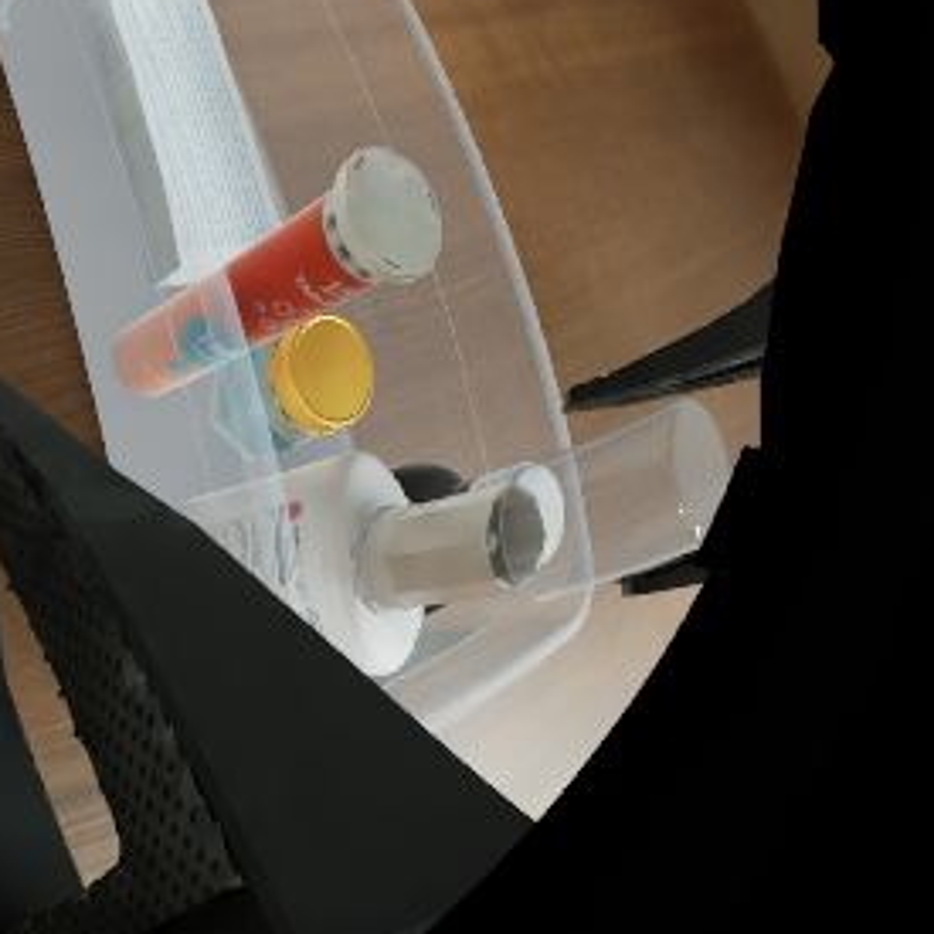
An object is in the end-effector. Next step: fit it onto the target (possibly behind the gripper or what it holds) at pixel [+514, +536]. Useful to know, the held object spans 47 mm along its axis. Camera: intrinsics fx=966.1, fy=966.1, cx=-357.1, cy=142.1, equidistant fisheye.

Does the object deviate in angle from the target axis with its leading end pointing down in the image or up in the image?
Down
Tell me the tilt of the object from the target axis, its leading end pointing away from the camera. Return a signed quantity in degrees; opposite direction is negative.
-3
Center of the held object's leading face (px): (538, 532)
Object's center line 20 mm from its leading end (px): (605, 508)
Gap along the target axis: 5.7 mm
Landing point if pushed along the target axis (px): (520, 536)
